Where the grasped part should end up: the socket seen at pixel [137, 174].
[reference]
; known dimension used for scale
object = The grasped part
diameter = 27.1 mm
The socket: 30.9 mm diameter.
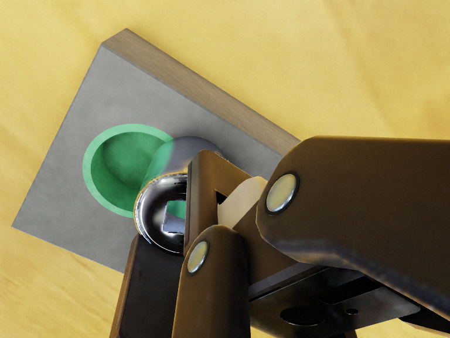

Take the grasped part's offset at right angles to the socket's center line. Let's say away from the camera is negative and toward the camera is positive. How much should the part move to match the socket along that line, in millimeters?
-5 mm

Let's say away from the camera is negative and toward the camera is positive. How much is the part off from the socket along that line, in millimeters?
+5 mm

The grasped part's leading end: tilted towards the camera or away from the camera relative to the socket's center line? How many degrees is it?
1 deg away

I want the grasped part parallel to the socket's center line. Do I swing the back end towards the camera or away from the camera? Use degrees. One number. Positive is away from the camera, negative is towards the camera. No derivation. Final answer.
1

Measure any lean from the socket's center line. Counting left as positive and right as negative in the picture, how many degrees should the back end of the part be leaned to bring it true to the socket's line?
-3°

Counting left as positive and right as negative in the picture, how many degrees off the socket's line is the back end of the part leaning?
3°

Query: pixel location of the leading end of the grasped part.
[190, 172]

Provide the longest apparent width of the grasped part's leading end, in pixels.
80

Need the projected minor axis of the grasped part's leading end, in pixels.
71

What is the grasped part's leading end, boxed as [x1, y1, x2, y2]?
[150, 135, 230, 207]

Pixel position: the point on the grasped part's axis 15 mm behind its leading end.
[187, 195]

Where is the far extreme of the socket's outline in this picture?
[132, 211]

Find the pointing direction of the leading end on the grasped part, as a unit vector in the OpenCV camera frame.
[-0.02, -0.44, 0.90]

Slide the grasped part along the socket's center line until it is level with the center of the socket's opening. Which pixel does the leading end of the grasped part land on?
[190, 171]
